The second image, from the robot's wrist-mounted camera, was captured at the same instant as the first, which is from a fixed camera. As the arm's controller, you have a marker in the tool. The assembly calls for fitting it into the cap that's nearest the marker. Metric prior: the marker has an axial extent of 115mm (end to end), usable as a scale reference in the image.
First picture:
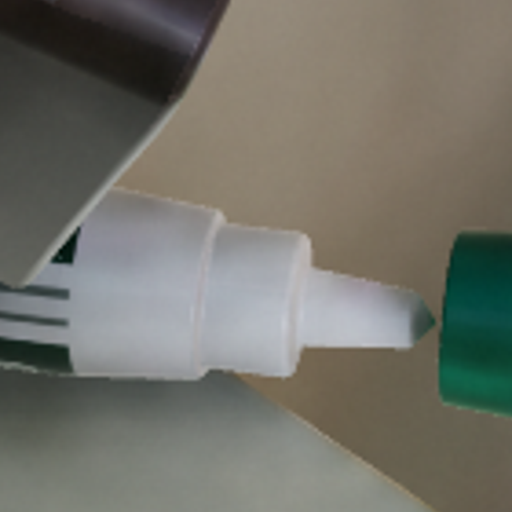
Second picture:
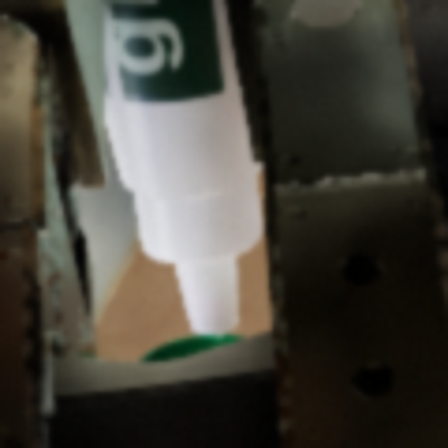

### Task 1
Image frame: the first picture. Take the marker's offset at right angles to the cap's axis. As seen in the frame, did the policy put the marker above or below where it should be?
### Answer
Below
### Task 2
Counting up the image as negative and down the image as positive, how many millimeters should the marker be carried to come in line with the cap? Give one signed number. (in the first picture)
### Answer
-0.6 mm
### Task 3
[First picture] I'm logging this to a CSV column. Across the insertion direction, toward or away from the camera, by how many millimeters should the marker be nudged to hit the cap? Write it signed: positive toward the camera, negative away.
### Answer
3.0
